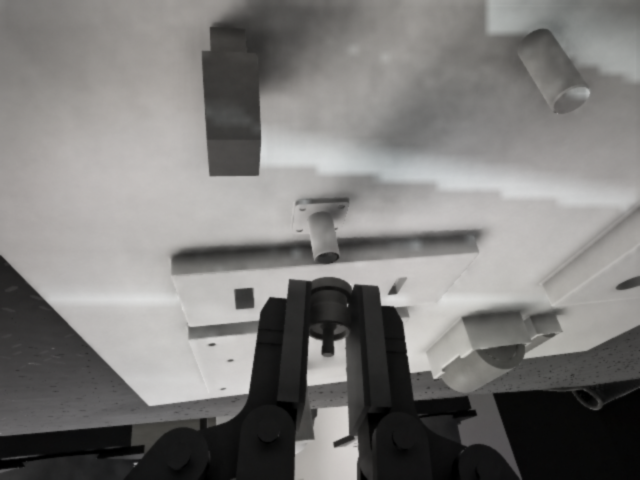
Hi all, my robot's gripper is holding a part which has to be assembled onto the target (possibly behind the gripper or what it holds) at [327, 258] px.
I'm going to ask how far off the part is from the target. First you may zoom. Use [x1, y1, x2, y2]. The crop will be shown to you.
[250, 220, 430, 400]
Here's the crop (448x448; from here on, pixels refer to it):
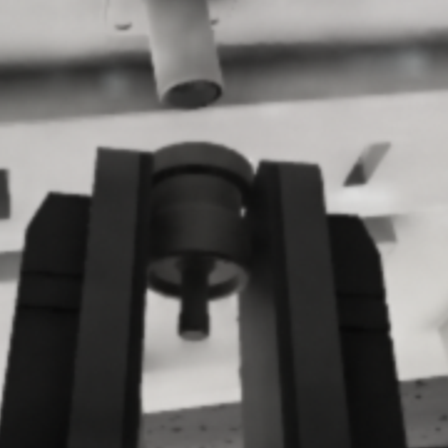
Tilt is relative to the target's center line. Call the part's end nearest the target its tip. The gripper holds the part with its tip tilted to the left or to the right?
The tip is tilted to the right.
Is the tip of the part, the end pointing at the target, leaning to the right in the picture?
Yes
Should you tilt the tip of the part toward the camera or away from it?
toward
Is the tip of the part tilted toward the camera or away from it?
away
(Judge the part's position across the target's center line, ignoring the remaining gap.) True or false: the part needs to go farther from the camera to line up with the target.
False
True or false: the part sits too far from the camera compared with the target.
True
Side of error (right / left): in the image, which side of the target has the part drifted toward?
Left
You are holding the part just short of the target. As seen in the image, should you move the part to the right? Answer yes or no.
Yes
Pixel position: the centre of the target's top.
[191, 95]
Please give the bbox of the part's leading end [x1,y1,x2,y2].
[138, 139, 254, 200]
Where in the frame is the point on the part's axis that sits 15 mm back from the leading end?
[194, 279]
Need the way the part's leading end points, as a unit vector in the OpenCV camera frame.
[0.03, -0.79, 0.61]
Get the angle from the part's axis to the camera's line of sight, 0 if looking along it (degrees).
59
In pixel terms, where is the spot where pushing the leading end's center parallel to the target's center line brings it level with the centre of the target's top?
[187, 121]
